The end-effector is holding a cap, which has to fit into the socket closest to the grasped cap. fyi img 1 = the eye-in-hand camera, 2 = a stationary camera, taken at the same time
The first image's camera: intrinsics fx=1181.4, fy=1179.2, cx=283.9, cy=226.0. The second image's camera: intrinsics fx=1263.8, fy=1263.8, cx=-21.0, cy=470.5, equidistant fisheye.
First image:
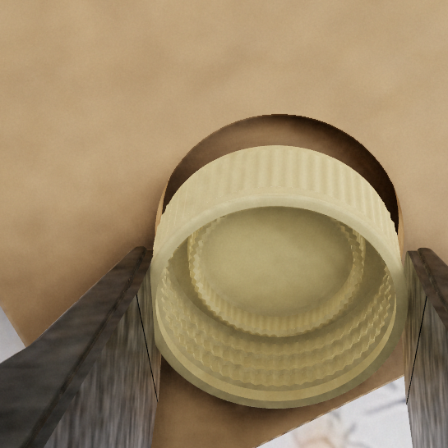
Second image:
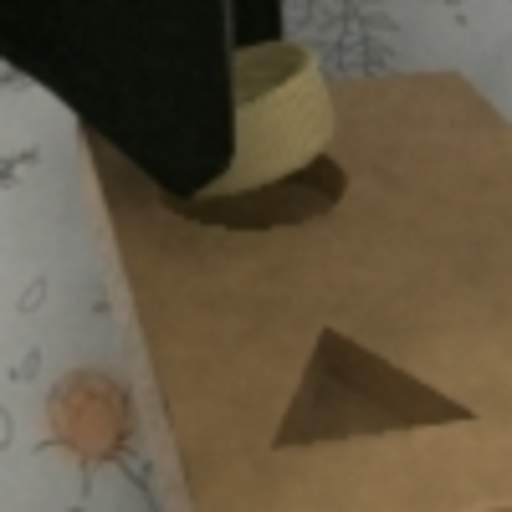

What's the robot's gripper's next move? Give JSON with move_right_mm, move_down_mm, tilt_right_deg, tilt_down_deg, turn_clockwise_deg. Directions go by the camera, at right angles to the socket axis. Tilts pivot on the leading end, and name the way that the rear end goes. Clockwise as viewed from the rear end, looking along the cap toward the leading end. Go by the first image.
{"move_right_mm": 0.3, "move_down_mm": 0.2, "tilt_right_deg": -1, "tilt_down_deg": -18, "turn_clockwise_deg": 0}
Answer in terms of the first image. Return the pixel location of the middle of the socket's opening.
(279, 237)
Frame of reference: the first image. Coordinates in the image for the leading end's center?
(276, 245)
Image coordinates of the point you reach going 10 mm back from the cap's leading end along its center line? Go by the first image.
(276, 291)
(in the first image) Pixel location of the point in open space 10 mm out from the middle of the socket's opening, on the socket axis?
(278, 258)
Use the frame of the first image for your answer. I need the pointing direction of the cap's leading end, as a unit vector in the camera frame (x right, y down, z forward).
[0.00, -0.53, 0.85]
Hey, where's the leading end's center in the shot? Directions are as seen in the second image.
(251, 155)
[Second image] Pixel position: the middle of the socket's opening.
(250, 180)
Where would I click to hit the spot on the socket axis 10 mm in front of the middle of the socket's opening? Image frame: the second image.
(248, 125)
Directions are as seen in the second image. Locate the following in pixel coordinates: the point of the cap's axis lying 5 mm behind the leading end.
(240, 128)
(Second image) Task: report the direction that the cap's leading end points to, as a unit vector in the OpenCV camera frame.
[0.41, 0.76, 0.50]
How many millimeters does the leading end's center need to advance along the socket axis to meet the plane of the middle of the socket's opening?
5 mm
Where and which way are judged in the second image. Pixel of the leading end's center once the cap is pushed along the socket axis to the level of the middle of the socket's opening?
(251, 179)
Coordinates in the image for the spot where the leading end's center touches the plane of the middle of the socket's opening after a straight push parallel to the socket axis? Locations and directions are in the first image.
(277, 235)
